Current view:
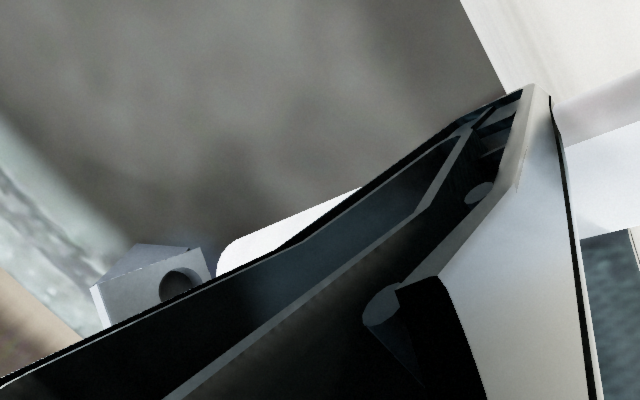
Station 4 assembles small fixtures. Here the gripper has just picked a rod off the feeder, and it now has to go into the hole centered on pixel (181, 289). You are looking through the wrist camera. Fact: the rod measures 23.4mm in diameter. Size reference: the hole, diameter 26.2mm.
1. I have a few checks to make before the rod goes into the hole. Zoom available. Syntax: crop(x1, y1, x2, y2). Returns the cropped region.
crop(0, 50, 350, 400)
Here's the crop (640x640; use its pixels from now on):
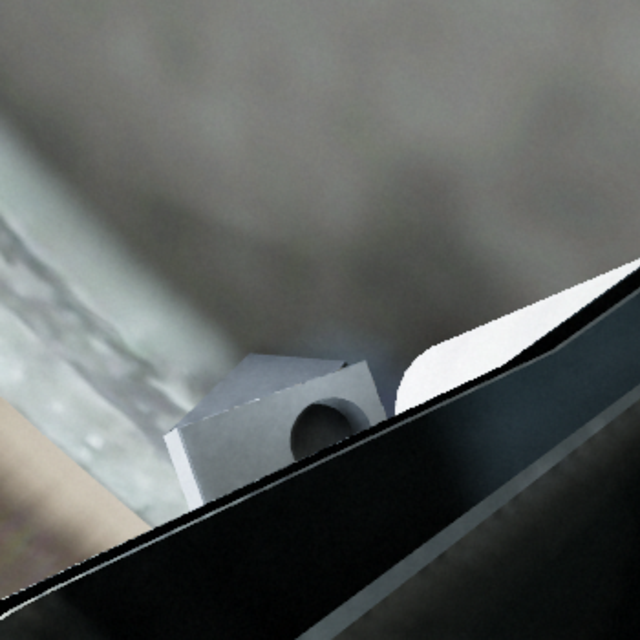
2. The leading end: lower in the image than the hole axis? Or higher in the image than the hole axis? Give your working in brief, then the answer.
Leading end at (463, 412), hole at (332, 438)
Gap along the axis ≈ 147.6 mm
Pushed straight in, it lands at (276, 454)
Its miss has a component of 18.1 px toward the bottom of the picture
Scale that way ≈ 3.23 px/mm
Offset = 18.1 / 3.23 = 5.6 mm
Final answer: lower
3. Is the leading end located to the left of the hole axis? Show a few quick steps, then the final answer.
Leading end at (463, 412), hole at (332, 438)
Gap along the axis ≈ 147.6 mm
Pushed straight in, it lands at (276, 454)
Its miss has a component of 54.4 px to the left
Scale that way ≈ 3.24 px/mm
Offset = 54.4 / 3.24 = 16.8 mm
Final answer: yes
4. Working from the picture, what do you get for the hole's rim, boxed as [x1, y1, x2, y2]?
[289, 397, 372, 480]
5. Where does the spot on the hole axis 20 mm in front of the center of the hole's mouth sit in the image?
(349, 434)
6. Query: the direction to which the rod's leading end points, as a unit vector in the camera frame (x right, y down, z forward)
[-0.55, 0.28, 0.79]
